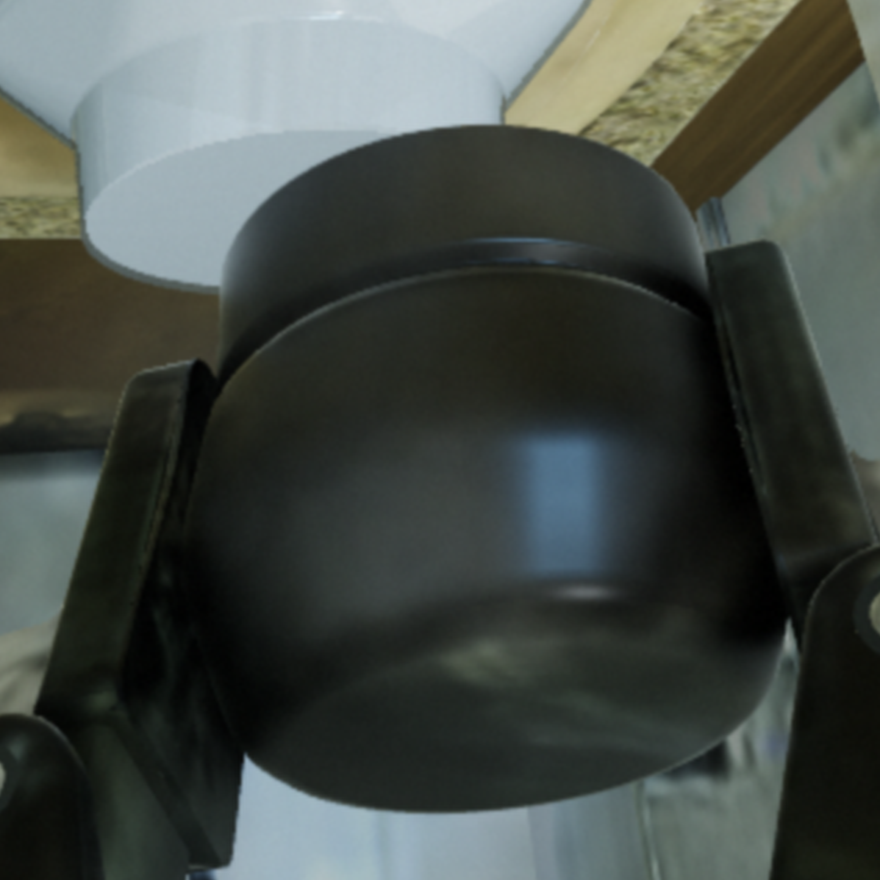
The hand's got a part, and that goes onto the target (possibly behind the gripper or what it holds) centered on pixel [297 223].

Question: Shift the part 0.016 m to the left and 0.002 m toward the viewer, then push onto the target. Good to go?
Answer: No. Swing the part's rear end 15.1° away from the viewer, pivoting on its leading end. Then make that move, and slide it straight on.
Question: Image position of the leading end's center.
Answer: [462, 277]
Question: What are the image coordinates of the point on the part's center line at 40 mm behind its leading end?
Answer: [510, 688]
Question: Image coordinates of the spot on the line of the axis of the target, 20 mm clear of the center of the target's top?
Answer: [313, 423]
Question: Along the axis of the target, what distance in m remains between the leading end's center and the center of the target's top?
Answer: 0.007 m
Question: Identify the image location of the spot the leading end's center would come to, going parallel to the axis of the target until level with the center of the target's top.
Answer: [453, 212]
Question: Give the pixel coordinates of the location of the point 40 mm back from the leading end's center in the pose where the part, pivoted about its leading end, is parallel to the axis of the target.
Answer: [520, 716]
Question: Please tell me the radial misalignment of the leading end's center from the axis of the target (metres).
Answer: 0.016 m
